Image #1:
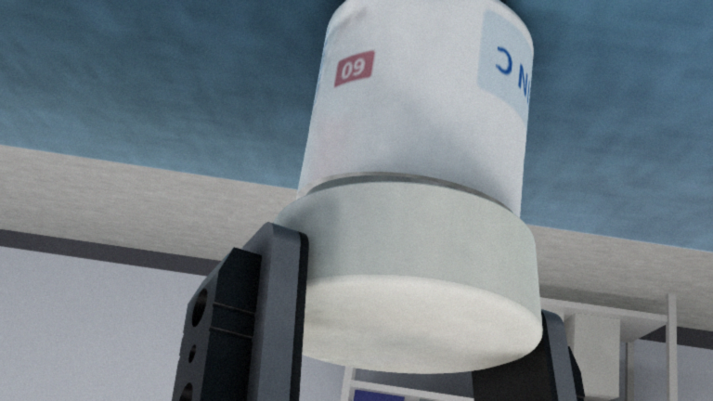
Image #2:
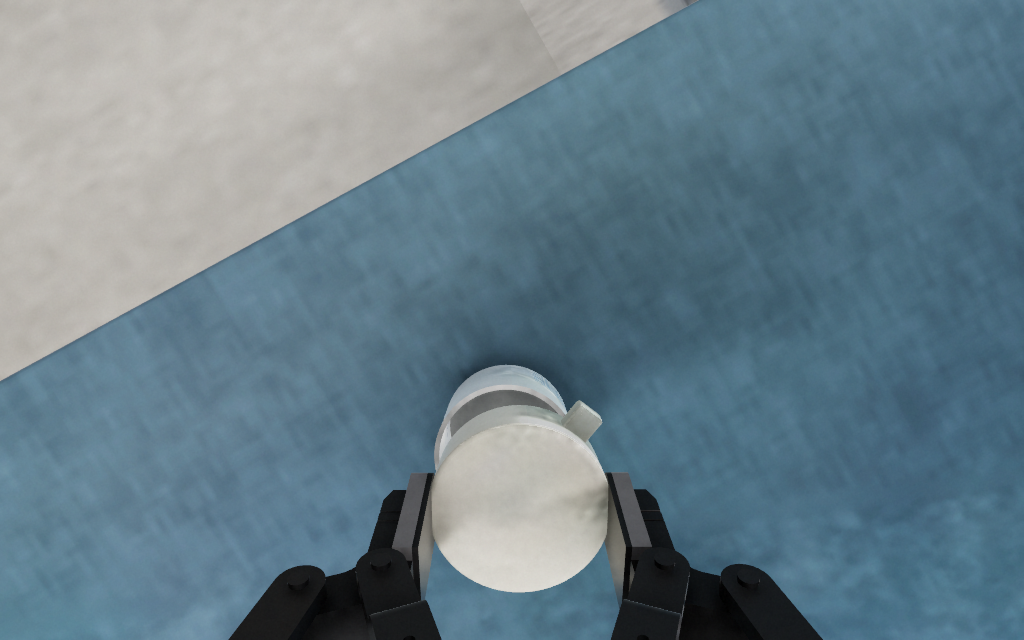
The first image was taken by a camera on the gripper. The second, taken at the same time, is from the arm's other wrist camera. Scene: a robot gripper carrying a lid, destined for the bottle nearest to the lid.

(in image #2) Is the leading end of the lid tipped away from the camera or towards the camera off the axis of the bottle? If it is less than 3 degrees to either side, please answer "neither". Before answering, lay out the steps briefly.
Leading end at (518, 482)
10 mm back along its center line: (519, 497)
If it were straight, that would be at (519, 493)
The difference has a component of 4.3 px away from the camera
At about 3.17 px/mm, that's 4.3 / 3.17 = 1.4 mm
Its rear end leans asin(1.4 / 10) = 8° that way, so its leading end points towards the camera
=> towards
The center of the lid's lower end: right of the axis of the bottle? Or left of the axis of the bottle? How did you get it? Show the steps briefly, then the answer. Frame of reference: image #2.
Leading end at (518, 482), bottle at (506, 456)
Gap along the axis ≈ 8.7 mm
Pushed straight on, it lands at (518, 474)
Its miss has a component of 11.6 px right
Scale that way ≈ 2.98 px/mm
Offset = 11.6 / 2.98 = 3.9 mm
=> right
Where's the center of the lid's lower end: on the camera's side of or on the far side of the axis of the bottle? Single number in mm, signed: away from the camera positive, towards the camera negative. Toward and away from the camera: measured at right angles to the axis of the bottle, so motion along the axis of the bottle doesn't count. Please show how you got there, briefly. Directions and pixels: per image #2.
Image #2: leading end at (518, 482), bottle at (506, 456)
Image #1: leading end at (401, 245), bottle at (405, 218)
Let g be the gap along the axis, d the offset away from image #2's camera, and s the offset to the right in image #2
s ≈ 3.9 mm
In image #2 it looks 8.4 mm out along the axis: 0.27 g + 0.96 d - 0.03 s = 8.4
In image #1 it looks 5.6 mm out along the axis: 0.94 g - 0.3 d - 0.17 s = 5.6
Solving: g = 8.7 mm, d = 6.4 mm
=> 6.4
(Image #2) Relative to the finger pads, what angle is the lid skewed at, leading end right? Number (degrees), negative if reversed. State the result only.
0
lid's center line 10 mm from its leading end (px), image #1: (398, 291)
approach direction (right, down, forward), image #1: [0.15, -0.92, 0.36]
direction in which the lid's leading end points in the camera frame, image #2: [-0.01, -0.21, 0.98]
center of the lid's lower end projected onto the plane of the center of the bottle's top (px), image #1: (406, 206)
